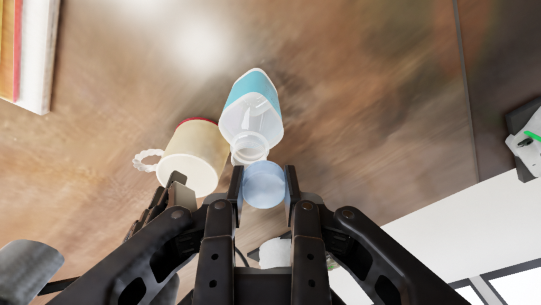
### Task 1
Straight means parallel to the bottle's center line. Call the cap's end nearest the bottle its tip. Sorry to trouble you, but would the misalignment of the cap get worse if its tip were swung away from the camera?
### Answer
Yes
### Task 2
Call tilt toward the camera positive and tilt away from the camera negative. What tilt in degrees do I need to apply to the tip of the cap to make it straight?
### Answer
+12°
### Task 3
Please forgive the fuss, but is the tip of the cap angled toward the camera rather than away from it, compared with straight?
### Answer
No
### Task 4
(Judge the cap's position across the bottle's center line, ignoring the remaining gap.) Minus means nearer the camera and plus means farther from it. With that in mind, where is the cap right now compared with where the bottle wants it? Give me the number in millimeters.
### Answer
+7 mm
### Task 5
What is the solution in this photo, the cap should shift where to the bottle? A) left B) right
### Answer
A
